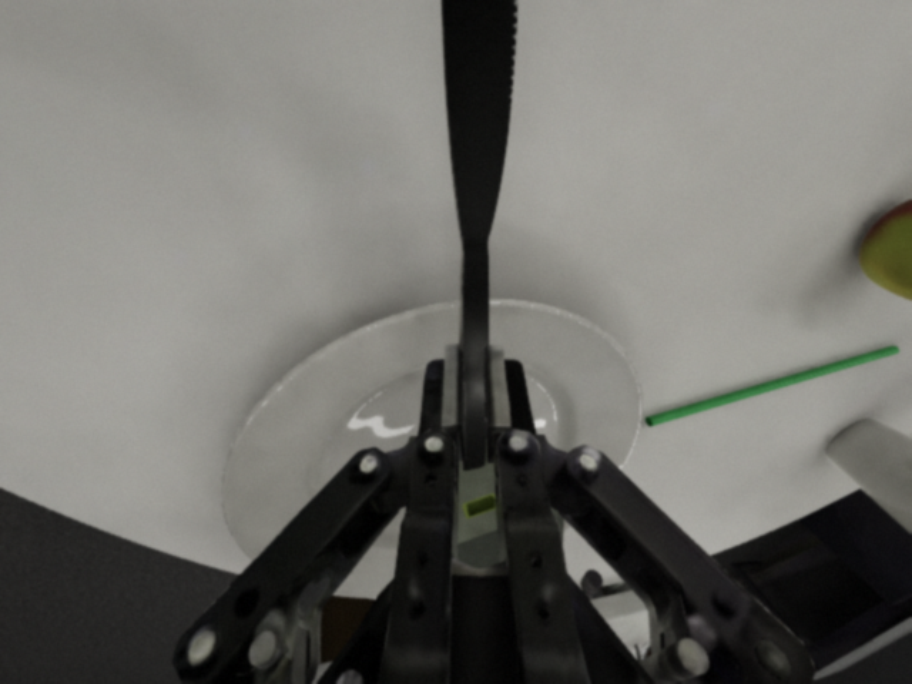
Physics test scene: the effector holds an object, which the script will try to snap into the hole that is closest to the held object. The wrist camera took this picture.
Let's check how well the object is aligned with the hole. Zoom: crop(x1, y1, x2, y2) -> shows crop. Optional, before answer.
crop(400, 400, 550, 550)
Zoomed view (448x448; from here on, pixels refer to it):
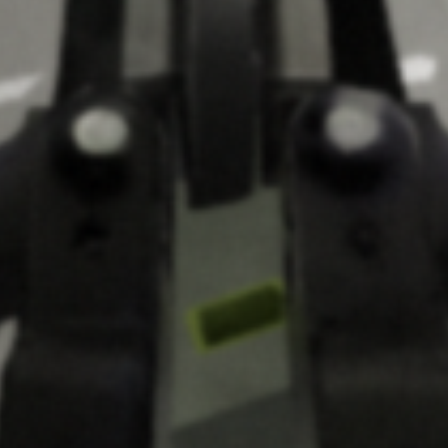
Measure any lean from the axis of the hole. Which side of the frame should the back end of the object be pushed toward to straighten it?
Left
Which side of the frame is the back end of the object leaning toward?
Right
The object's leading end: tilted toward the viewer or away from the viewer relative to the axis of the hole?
away
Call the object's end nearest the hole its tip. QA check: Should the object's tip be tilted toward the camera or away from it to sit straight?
The tip should be tilted 2° toward the camera.
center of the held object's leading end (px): x=218, y=197
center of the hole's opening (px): x=241, y=314
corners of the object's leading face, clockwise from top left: x=182, y=197, x=248, y=182, x=254, y=198, x=187, y=213
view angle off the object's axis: 35 degrees
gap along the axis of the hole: 34 mm
